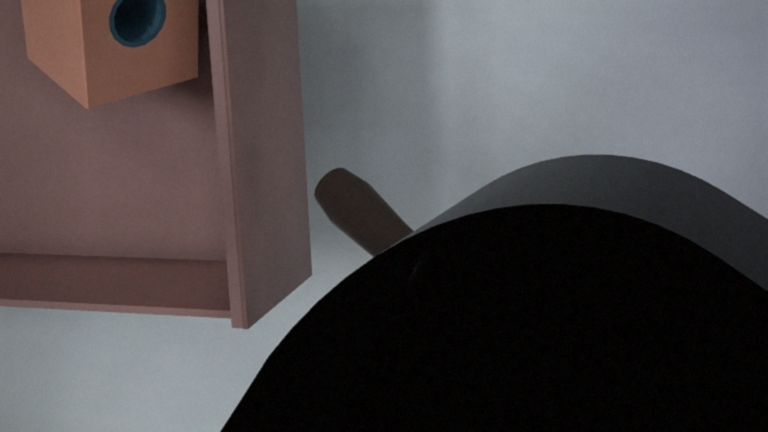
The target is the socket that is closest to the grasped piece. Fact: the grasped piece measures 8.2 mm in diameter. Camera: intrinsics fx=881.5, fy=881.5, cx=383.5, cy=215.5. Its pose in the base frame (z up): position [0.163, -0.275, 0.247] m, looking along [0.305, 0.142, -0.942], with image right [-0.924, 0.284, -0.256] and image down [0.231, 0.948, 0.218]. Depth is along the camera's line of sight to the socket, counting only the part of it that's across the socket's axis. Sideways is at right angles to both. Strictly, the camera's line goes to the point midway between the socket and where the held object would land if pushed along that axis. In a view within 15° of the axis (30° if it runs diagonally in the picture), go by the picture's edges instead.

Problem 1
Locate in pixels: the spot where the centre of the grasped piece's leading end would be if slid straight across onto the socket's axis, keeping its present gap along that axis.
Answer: (318, 145)
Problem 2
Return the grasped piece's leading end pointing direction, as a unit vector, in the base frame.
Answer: [0.60, -0.67, -0.43]
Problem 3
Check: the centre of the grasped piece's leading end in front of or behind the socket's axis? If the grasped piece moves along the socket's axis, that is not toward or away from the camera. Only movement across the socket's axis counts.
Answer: Behind
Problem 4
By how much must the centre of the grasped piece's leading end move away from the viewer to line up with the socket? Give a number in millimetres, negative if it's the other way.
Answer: -8.5
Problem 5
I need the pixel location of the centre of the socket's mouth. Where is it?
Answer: (138, 17)
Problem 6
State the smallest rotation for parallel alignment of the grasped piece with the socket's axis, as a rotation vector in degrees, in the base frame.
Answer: [2, -2, 5]
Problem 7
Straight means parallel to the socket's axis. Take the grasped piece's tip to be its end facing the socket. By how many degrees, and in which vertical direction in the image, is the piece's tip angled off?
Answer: 6° up
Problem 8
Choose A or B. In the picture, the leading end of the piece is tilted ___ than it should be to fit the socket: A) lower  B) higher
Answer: B
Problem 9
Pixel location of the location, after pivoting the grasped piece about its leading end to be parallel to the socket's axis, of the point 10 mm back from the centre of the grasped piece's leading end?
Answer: (375, 217)
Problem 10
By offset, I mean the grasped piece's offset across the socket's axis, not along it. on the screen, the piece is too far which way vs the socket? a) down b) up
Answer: a
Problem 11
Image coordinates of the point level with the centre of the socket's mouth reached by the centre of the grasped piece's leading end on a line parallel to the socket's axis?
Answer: (157, 56)
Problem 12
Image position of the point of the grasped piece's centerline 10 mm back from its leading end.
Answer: (372, 223)
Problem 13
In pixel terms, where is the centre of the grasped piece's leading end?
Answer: (331, 185)
